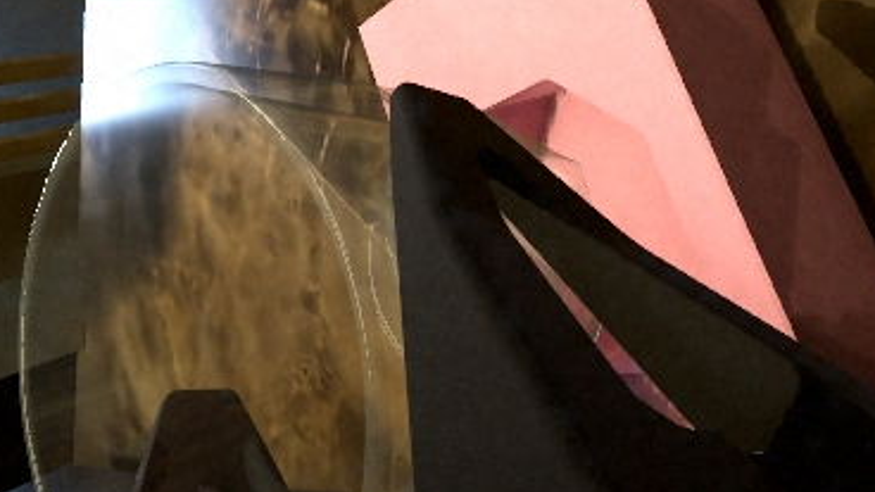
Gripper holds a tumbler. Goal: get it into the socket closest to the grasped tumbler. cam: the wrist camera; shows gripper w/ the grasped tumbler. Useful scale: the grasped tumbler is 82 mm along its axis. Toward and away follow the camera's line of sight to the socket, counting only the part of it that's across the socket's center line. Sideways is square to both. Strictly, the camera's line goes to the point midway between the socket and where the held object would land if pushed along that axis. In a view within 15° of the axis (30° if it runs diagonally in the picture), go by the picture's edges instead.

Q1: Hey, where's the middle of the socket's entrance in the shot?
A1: (559, 228)
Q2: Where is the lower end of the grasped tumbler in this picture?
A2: (489, 256)
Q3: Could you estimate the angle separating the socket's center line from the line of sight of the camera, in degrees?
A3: 45
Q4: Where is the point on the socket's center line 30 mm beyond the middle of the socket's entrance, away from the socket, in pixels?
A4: (471, 267)
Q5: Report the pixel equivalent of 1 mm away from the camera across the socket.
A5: 2.8
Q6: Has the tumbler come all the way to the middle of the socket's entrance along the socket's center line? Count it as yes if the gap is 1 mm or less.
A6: no
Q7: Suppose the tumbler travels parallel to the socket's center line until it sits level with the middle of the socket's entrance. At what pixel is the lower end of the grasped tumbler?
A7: (569, 222)
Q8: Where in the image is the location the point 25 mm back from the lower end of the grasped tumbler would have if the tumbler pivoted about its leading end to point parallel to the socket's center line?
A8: (400, 295)
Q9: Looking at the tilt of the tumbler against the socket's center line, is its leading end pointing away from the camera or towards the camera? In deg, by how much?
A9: 16 degrees away
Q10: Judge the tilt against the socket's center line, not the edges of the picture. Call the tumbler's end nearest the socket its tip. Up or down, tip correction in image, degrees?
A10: Up 4°
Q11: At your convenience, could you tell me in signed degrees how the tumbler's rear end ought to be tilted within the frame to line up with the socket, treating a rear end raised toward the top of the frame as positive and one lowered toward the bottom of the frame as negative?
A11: -4°
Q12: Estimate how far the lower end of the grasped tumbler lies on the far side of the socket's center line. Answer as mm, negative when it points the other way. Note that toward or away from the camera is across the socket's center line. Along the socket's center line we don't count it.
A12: -4.0
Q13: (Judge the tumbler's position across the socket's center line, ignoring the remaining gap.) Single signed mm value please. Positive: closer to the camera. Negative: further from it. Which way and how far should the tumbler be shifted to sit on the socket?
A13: -4.0
